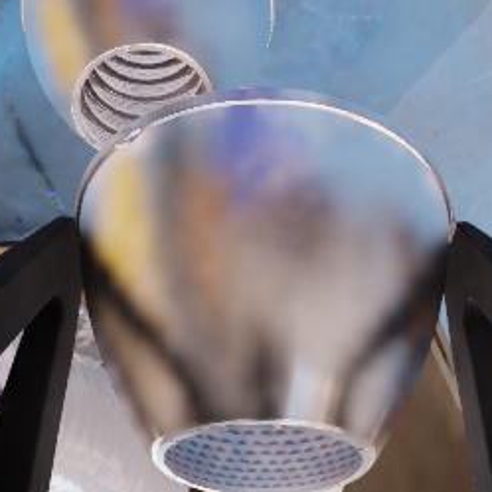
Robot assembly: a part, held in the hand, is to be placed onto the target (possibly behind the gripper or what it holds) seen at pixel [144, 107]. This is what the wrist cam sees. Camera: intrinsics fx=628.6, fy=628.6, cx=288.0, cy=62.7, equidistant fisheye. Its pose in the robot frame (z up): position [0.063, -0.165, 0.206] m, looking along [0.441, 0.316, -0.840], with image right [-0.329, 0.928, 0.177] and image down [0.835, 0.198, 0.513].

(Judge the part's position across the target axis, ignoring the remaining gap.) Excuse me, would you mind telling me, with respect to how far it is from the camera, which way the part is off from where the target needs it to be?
Too far from the camera
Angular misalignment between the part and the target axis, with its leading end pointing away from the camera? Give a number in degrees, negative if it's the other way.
-1
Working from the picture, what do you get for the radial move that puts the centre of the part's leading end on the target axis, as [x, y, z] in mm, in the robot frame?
[-3.5, -23.7, 0.0]
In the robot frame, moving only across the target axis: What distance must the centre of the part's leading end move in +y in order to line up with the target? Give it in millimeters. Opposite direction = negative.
-23.7
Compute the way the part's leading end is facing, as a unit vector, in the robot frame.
[-0.07, 0.14, -0.99]
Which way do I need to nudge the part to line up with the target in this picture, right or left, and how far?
Left, 21.3 mm
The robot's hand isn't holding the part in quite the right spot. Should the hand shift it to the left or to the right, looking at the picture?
It should shift it to the left.
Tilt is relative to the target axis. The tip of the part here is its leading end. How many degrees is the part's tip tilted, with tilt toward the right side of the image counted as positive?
9°
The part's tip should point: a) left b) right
a
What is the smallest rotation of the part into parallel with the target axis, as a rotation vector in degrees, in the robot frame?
[-8, -4, 0]
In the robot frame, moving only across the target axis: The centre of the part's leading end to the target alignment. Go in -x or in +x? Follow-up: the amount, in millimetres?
3.5 mm -x
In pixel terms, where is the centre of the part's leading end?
(264, 241)
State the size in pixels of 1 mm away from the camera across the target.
3.8
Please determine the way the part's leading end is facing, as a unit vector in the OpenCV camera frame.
[-0.02, -0.54, 0.84]
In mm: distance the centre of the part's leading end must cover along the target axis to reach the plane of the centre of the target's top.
31.7 mm
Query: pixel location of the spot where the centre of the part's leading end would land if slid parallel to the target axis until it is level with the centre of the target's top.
(243, 139)
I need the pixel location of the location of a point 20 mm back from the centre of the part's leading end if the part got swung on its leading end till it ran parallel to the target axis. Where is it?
(282, 327)
